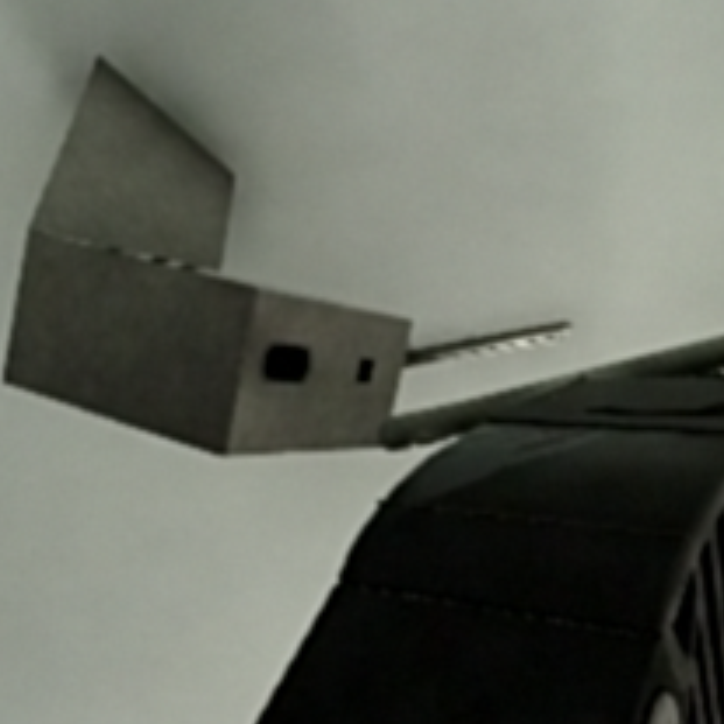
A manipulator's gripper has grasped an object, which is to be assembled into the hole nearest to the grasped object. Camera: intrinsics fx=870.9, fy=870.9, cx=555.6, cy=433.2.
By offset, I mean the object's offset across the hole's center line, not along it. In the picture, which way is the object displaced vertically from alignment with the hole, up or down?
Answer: Down
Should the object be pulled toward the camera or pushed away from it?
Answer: pushed
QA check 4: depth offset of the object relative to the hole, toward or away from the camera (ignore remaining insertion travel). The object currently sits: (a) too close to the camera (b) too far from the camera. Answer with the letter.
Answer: a
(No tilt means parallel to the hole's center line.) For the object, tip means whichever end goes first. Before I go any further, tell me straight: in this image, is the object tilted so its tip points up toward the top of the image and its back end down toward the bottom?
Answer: No
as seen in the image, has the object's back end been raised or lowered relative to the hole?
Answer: it's been raised.
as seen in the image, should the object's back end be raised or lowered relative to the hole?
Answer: it should be lowered.
